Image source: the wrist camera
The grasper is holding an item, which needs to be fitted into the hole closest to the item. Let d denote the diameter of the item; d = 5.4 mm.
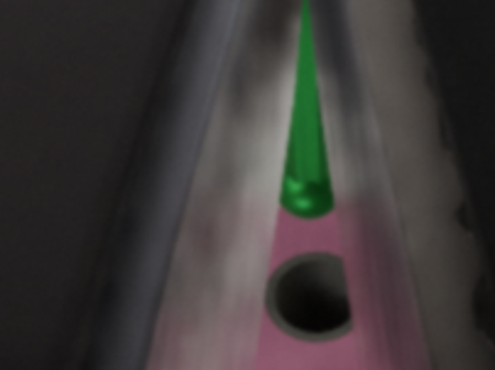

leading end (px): [309, 209]
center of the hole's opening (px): [316, 295]
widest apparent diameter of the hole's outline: 84 px
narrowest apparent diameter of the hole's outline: 72 px
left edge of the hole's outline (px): [274, 297]
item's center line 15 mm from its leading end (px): [304, 45]
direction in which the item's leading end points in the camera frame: [0.03, 0.89, 0.46]
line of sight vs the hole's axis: 35°
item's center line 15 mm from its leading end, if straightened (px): [303, 70]
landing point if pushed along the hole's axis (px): [312, 265]

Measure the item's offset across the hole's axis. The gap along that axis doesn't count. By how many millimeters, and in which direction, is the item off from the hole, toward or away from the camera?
2.8 mm away from the camera

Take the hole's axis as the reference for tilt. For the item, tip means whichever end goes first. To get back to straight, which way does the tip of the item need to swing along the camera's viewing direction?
Away from the camera

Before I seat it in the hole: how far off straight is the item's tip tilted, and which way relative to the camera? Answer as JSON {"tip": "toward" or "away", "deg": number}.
{"tip": "toward", "deg": 10}
